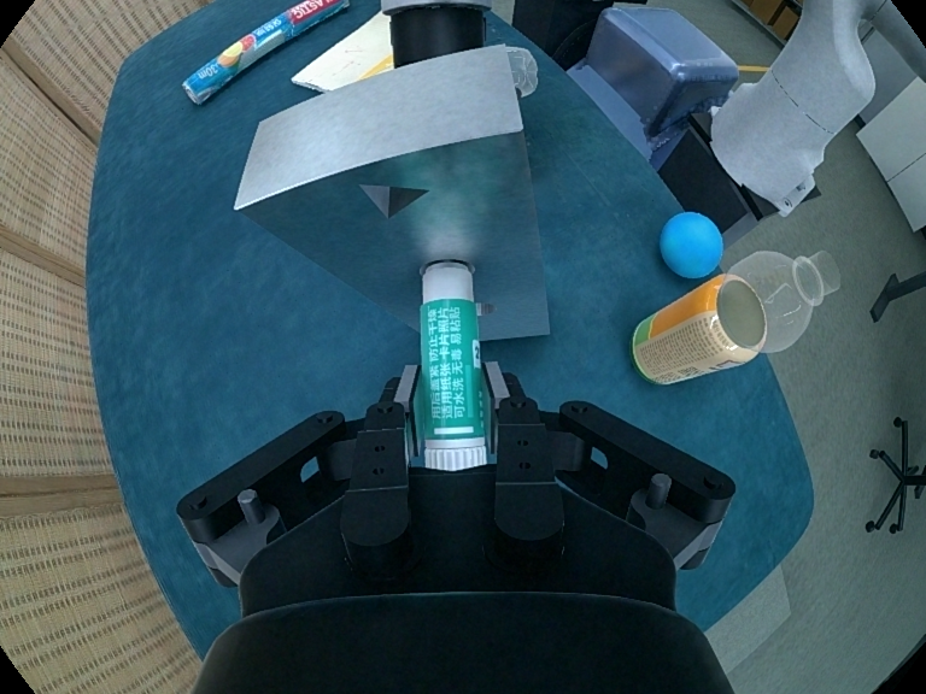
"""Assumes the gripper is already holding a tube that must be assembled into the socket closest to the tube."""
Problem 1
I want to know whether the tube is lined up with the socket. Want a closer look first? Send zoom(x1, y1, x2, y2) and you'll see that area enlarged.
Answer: zoom(320, 210, 580, 470)
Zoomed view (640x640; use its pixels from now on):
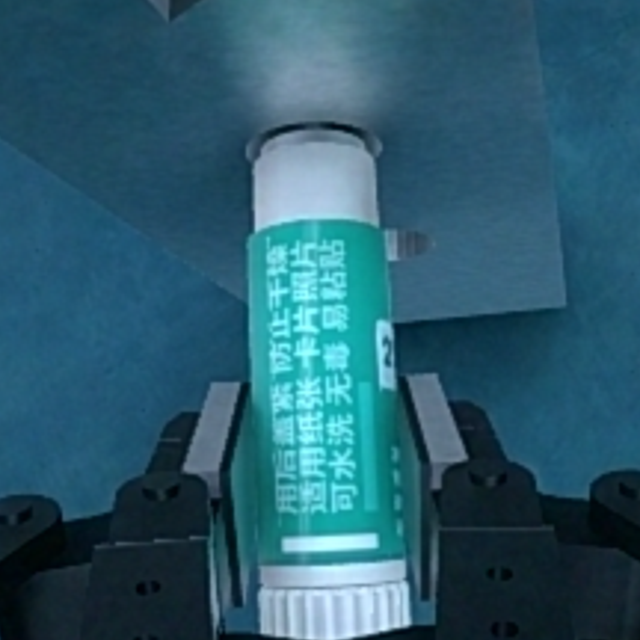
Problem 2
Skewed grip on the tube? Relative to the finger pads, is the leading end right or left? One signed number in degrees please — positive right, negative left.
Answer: 0
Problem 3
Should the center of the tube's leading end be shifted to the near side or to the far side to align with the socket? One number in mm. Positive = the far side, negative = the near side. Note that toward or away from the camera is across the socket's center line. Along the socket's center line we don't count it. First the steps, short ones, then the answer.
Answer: Leading end at (313, 149), socket at (313, 151)
Gap along the axis ≈ 1.5 mm
Pushed straight in, it lands at (313, 142)
Its miss has a component of 8.9 px to the near side
Scale that way ≈ 2.24 px/mm
Offset = 8.9 / 2.24 = 4.0 mm
=> 4.0
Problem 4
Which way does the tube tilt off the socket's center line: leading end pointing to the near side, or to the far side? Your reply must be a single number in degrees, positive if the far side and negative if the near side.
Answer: -1
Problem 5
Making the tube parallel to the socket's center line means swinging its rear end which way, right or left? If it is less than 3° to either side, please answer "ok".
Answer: ok
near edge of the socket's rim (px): (312, 122)
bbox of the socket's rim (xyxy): [245, 122, 381, 176]
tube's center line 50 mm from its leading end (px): (325, 431)
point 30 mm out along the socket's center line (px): (319, 310)
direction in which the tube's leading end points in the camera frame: [-0.05, -0.98, 0.19]
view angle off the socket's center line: 66°
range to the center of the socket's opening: 17.2 cm
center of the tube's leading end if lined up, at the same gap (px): (313, 158)
